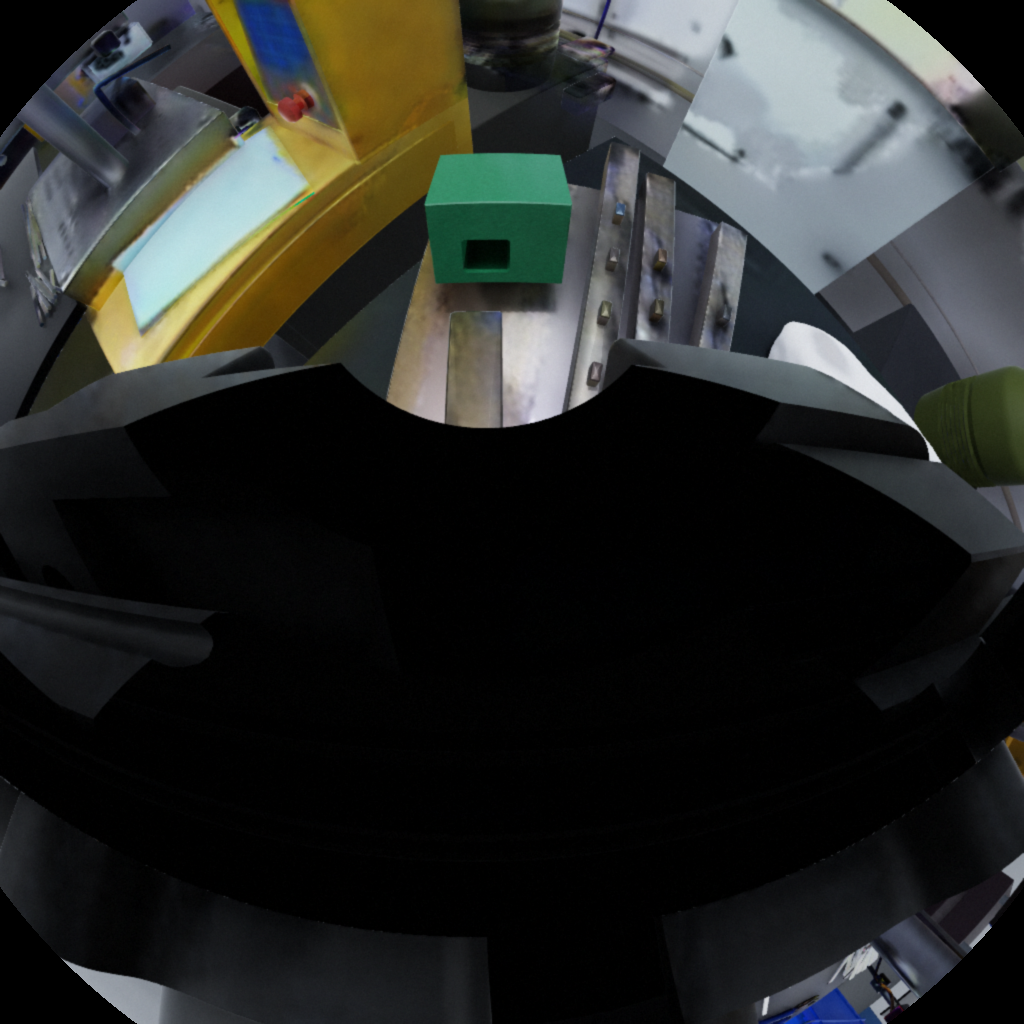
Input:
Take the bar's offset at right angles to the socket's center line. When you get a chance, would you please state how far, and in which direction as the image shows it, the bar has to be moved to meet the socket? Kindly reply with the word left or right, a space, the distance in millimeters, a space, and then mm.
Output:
right 1.7 mm
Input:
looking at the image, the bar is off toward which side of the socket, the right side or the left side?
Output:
the left side
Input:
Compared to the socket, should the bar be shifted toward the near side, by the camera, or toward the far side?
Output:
Toward the near side, 5.3 mm.
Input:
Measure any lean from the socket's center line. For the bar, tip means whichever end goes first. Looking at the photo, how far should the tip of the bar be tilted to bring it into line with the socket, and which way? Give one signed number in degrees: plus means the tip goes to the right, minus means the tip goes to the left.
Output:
2°
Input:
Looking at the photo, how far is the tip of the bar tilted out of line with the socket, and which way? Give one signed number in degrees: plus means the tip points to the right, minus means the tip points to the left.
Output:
-2°
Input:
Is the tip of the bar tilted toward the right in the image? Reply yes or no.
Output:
no
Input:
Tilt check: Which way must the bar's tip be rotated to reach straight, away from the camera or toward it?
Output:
The tip must be rotated 11° away from the camera.
